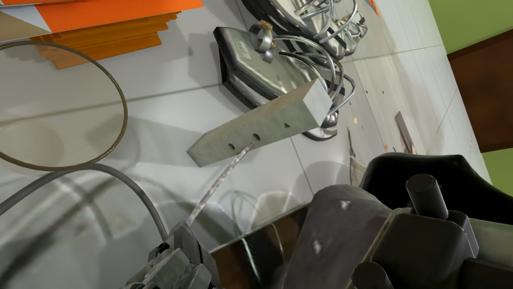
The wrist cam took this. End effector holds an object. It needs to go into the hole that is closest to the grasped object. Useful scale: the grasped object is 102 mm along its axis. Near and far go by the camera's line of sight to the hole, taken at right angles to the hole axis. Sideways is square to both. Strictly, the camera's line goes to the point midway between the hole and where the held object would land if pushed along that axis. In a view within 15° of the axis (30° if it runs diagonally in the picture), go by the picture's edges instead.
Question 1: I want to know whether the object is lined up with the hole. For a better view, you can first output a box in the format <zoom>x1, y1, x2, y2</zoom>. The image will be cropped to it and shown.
<zoom>210, 90, 310, 190</zoom>
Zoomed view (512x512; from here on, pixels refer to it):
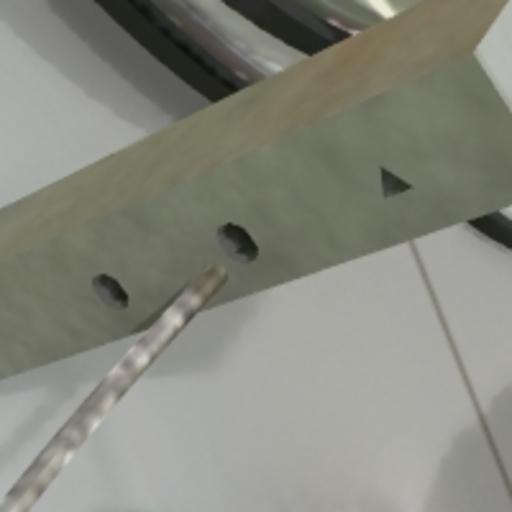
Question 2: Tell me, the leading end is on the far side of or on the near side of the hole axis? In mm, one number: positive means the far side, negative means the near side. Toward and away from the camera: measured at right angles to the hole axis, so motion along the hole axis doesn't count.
2.7
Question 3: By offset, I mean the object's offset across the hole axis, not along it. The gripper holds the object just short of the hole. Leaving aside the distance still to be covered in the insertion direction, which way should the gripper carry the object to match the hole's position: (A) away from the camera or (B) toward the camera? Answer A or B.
B
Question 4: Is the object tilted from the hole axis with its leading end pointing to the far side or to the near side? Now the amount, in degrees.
1° to the near side
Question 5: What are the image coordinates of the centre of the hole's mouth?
(237, 243)
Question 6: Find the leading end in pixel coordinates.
(218, 272)
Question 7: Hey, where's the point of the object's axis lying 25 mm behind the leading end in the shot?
(140, 372)
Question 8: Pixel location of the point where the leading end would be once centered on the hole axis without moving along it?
(223, 261)
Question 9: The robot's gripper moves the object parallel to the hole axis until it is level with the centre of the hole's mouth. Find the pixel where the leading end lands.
(232, 254)
